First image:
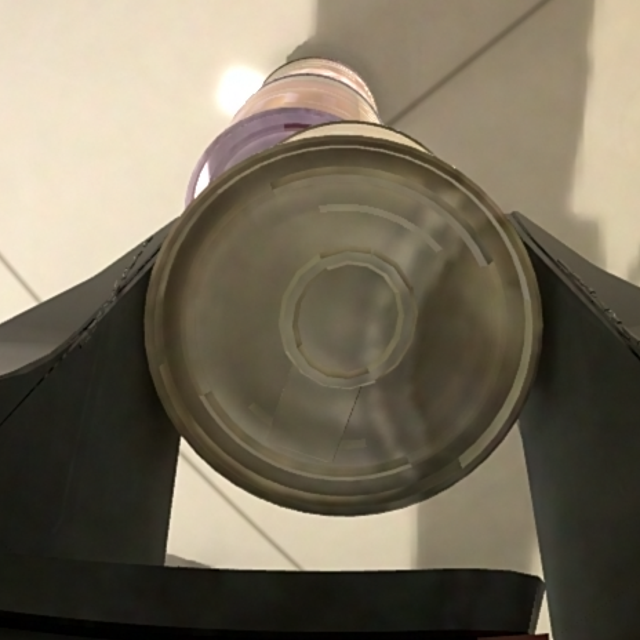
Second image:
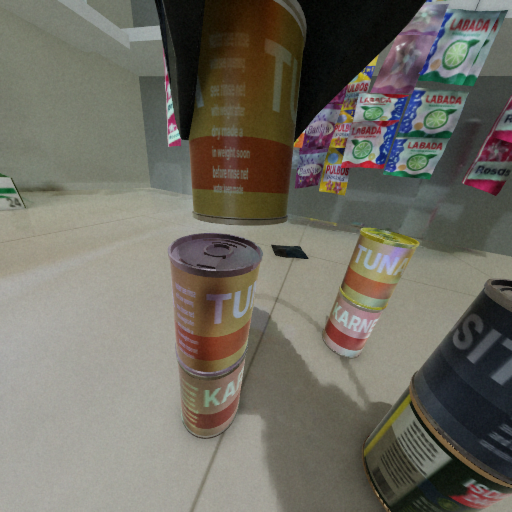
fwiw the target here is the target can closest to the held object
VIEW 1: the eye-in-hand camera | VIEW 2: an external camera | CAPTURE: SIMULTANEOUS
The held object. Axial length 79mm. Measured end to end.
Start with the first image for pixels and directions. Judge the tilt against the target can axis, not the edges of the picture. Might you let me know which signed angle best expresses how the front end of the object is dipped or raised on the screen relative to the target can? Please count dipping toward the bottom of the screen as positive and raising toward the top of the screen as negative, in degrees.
+7°
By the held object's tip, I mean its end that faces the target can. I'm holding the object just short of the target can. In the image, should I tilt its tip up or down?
Up
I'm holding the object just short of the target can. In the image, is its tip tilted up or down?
Down
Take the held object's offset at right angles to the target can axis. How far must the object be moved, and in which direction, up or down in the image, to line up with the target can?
0.7 mm up
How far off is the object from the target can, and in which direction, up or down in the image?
0.7 mm down
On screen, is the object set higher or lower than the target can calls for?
lower
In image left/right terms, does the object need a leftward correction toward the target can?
Yes
